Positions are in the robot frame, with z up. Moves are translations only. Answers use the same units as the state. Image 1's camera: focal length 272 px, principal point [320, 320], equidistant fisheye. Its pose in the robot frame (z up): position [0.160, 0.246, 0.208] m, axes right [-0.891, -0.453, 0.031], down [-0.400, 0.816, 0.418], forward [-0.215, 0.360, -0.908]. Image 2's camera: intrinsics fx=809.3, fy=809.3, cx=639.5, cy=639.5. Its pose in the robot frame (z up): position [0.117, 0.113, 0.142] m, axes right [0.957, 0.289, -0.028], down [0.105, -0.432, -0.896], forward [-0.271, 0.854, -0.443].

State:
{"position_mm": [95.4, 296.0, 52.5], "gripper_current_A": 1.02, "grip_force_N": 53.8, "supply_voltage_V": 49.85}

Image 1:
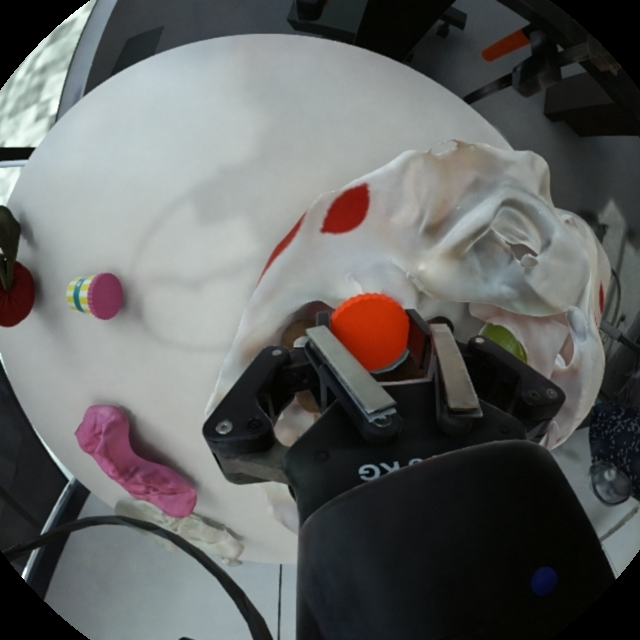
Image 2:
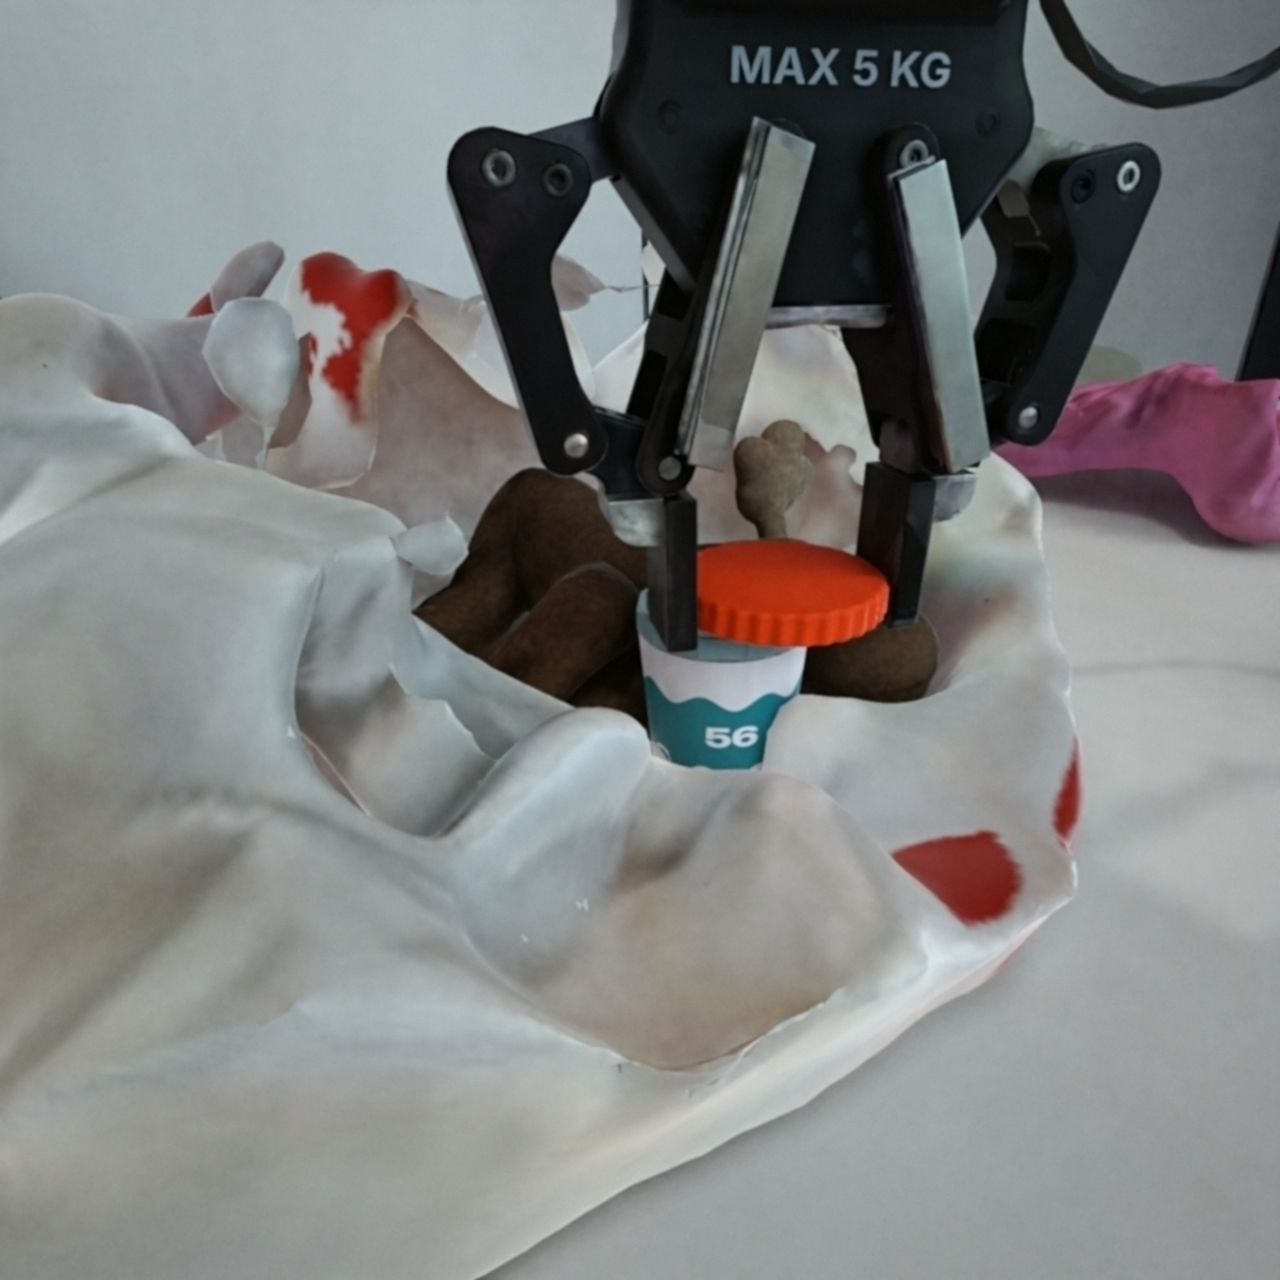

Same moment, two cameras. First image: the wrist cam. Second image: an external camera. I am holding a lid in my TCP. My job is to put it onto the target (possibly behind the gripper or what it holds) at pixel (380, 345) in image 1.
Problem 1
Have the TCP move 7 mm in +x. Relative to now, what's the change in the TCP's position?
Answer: [7.0, 0.0, 0.0]
